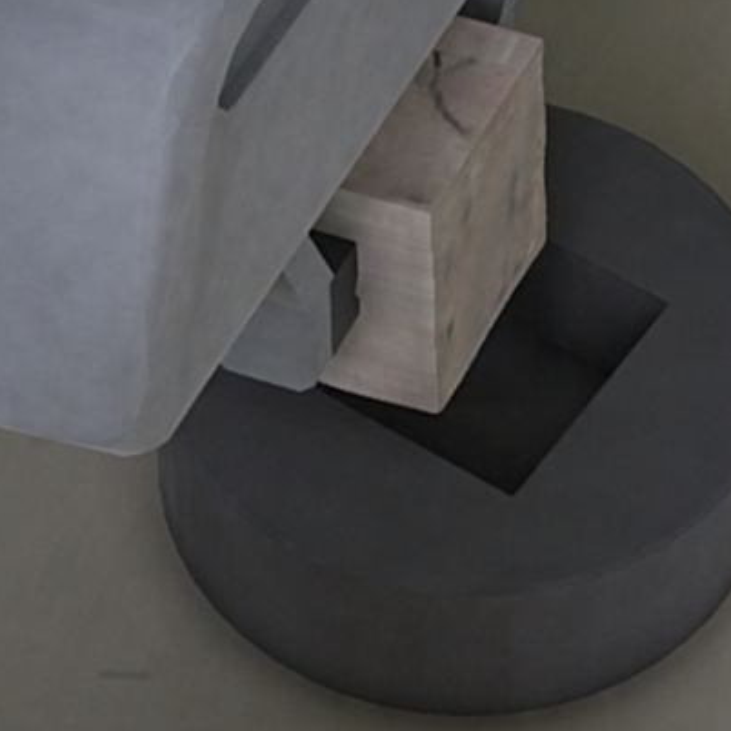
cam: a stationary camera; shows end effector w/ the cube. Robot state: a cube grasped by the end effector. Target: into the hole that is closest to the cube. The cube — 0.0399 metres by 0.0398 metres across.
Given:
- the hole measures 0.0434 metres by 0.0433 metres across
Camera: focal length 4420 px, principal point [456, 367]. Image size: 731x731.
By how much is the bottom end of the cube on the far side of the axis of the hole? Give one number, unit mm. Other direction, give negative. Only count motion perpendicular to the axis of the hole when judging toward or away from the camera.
0
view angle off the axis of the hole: 38°
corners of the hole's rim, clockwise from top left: [428, 175], [670, 303], [512, 497], [266, 361]
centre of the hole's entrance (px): [469, 332]
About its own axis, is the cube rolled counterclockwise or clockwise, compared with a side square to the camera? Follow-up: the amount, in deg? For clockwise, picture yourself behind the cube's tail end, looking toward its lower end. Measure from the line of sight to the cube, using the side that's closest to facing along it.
clockwise, 26°
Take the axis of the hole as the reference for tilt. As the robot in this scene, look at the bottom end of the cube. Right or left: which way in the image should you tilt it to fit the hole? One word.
left
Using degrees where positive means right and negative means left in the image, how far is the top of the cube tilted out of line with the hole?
-3°
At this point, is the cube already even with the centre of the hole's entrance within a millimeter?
no
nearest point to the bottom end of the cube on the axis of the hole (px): [471, 298]
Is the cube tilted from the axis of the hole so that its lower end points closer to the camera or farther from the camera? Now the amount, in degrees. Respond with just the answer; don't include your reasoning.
closer, 8°
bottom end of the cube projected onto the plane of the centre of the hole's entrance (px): [369, 326]
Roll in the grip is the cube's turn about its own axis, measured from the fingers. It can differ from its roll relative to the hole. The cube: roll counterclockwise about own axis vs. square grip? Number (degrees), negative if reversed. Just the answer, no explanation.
1
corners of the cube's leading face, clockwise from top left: [303, 173], [547, 241], [439, 419], [188, 345]
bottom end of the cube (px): [369, 292]
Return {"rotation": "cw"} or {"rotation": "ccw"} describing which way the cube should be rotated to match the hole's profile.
{"rotation": "cw"}
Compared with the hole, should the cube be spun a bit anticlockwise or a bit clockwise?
clockwise
